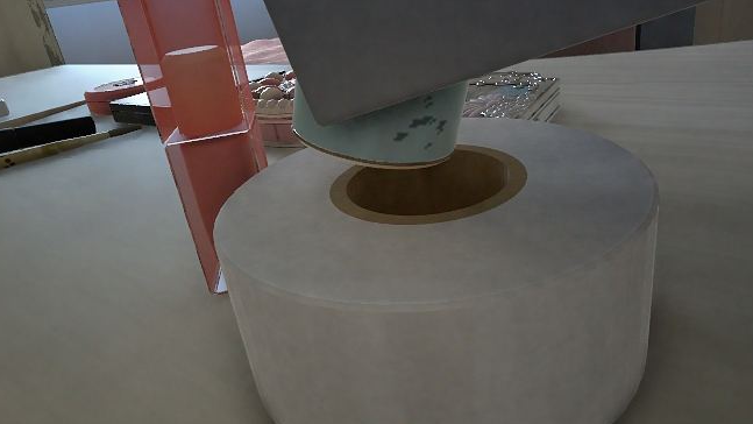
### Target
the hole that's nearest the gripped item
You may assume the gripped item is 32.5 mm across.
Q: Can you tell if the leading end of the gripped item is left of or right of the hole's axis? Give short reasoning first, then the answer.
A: Bottom at x=374, y=139, hole at x=426, y=177
Gap along the axis ≈ 9.2 mm
Pushed straight in, it lands at x=380, y=182
Its miss has a component of 46.5 px left
Scale that way ≈ 4.87 px/mm
Offset = 46.5 / 4.87 = 9.5 mm
Answer: left

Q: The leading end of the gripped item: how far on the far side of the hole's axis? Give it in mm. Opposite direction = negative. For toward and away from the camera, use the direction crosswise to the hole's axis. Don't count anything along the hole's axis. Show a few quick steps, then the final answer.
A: Bottom at x=374, y=139, hole at x=426, y=177
Gap along the axis ≈ 9.2 mm
Pushed straight in, it lands at x=380, y=182
Its miss has a component of 1.6 px away from the camera
Scale that way ≈ 1.88 px/mm
Offset = 1.6 / 1.88 = 0.9 mm
Answer: 0.9

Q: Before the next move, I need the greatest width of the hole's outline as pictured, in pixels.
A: 164

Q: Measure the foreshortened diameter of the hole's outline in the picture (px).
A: 64

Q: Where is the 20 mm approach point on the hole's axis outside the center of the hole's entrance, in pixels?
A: x=416, y=81

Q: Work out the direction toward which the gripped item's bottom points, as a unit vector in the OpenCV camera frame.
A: [-0.15, 0.92, 0.37]

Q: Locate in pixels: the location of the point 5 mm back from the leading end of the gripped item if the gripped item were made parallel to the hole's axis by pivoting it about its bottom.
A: x=370, y=115
